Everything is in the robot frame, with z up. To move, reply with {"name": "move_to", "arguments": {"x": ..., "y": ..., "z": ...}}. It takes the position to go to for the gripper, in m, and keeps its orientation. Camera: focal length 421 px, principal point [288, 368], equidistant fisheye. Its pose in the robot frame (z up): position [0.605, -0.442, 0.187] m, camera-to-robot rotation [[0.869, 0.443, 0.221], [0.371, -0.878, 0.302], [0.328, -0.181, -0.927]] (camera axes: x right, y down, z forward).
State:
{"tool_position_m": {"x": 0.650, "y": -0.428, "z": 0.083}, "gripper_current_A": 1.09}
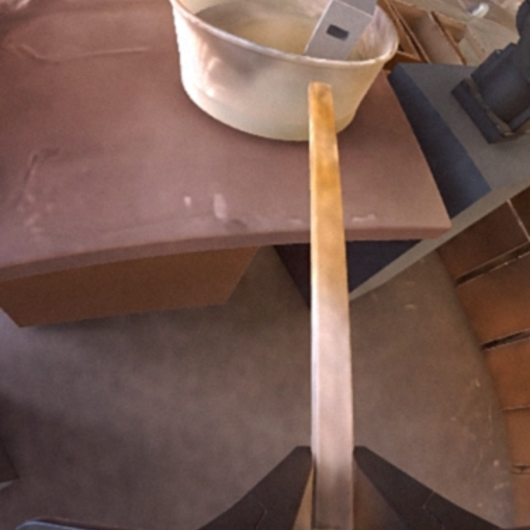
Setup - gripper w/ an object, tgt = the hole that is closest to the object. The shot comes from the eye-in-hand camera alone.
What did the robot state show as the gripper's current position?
{"x": 0.650, "y": -0.428, "z": 0.083}

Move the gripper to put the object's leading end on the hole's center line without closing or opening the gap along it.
{"name": "move_to", "arguments": {"x": 0.650, "y": -0.428, "z": 0.083}}
